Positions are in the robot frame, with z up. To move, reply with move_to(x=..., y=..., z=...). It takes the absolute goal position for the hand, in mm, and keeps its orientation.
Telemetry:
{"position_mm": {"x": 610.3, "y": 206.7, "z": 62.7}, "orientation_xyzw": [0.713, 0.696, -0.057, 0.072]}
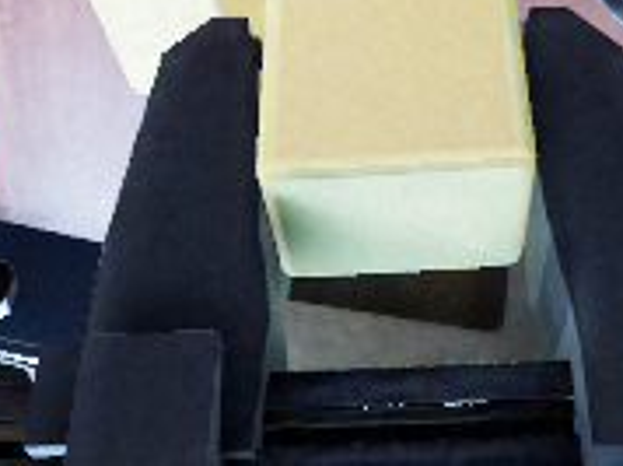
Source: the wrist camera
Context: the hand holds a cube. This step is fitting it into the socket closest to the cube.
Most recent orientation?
[0.713, 0.696, -0.057, 0.072]
